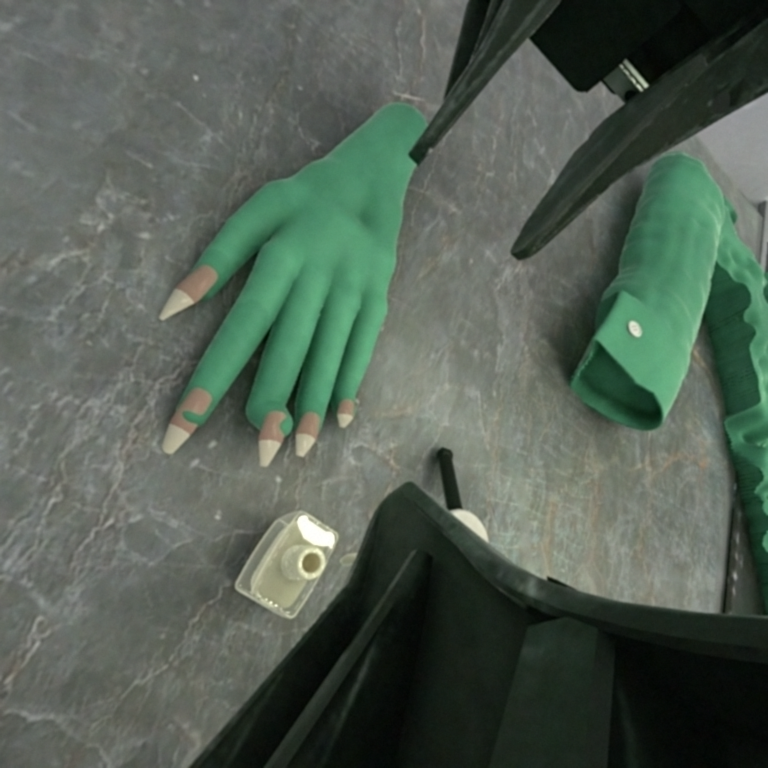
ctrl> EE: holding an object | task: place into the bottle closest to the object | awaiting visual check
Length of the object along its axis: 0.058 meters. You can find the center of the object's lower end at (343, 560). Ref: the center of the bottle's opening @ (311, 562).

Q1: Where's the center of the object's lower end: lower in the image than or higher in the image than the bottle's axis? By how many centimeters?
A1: higher, 0.06 cm

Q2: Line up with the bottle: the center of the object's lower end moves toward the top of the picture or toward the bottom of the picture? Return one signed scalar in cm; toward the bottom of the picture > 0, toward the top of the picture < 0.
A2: 0.06

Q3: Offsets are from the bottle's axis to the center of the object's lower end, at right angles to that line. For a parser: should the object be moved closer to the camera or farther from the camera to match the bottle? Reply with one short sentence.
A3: It should be moved closer to the camera.

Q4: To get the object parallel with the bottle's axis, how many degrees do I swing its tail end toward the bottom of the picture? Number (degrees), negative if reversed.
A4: 3
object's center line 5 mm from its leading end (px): (351, 559)
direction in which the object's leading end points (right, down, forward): [-0.55, 0.34, 0.77]
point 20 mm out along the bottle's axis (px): (335, 562)
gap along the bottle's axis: 2.21 cm
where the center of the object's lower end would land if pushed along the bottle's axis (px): (316, 560)
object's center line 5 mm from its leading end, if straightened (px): (350, 560)
